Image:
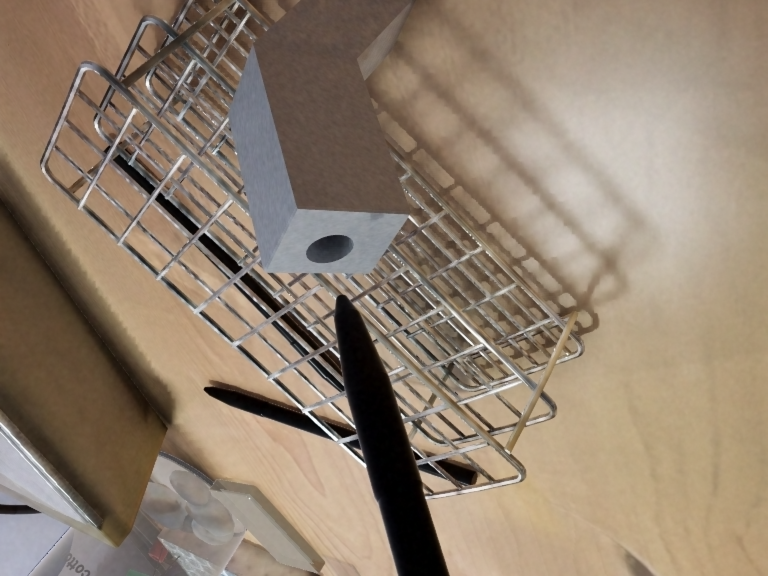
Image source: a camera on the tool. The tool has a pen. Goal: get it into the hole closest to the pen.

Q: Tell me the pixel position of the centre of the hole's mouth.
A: (329, 249)

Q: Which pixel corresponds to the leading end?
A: (341, 296)

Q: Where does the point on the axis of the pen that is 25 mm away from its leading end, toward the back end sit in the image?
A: (373, 409)

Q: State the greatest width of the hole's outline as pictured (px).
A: 49

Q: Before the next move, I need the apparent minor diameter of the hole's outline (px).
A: 26

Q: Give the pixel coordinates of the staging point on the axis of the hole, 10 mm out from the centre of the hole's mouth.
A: (341, 291)

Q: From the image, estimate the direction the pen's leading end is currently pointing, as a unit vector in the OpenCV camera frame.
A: [-0.26, -0.79, 0.56]

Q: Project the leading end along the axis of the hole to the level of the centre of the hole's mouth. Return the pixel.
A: (329, 255)

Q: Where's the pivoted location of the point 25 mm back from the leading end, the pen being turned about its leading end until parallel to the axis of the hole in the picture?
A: (374, 413)

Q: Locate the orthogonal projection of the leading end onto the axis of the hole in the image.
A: (341, 290)

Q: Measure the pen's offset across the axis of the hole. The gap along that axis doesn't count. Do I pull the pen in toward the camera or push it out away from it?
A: Pull it in toward the camera, 2.3 mm.

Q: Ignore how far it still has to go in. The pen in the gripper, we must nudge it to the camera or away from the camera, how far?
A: To the camera, 2.3 mm.

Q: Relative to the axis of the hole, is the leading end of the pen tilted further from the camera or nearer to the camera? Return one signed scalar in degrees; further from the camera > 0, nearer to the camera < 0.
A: 5

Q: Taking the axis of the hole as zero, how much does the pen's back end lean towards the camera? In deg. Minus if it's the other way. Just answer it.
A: 5

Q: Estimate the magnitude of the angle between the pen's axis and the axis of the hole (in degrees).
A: 5
